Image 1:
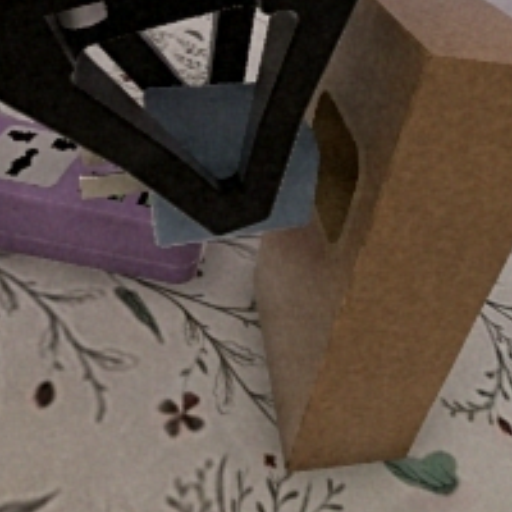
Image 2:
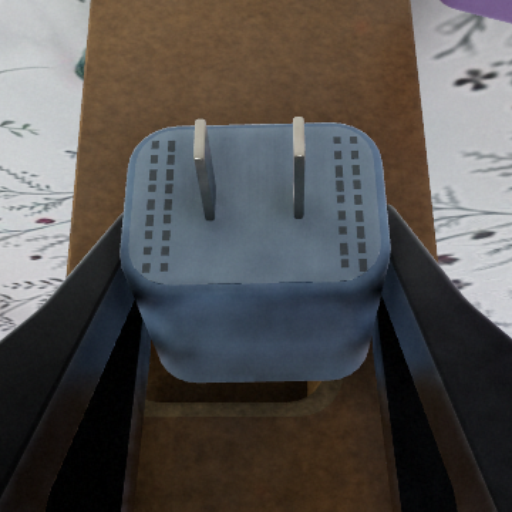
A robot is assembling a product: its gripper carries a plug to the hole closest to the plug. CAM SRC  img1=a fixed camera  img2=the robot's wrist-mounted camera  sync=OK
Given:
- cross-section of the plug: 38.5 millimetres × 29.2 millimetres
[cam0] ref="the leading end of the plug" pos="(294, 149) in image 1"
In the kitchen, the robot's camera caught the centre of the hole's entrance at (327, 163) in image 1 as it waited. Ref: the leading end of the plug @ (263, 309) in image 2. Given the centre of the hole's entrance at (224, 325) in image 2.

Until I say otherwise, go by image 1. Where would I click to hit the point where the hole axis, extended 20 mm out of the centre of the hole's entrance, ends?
(255, 159)

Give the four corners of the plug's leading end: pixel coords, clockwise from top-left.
(280, 71), (325, 145), (311, 236), (272, 153)

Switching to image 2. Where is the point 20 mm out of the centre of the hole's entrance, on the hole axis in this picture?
(228, 292)

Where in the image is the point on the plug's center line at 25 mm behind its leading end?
(258, 246)

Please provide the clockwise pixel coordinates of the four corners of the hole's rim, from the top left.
(126, 252), (320, 255), (327, 402), (118, 402)

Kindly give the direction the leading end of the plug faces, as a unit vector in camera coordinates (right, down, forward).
[0.02, 0.49, 0.87]

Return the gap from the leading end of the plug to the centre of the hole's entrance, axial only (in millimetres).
8

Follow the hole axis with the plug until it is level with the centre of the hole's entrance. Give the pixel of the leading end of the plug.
(260, 321)

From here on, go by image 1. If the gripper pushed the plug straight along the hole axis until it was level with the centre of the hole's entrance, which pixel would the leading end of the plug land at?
(320, 151)

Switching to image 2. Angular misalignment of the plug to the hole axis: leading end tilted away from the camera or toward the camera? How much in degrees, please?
5.3 deg toward

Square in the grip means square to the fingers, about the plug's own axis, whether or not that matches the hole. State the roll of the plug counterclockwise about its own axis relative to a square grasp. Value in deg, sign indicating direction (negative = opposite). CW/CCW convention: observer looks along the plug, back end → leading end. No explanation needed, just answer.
0.1

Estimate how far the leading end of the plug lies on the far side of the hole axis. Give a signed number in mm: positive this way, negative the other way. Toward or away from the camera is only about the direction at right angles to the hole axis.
2

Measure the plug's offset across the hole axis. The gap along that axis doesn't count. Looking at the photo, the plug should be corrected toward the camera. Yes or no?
Yes

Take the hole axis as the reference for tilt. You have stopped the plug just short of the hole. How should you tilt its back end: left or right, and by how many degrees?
Right, 7.1°

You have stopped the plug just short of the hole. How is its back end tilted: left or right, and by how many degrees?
Left, 7.1°
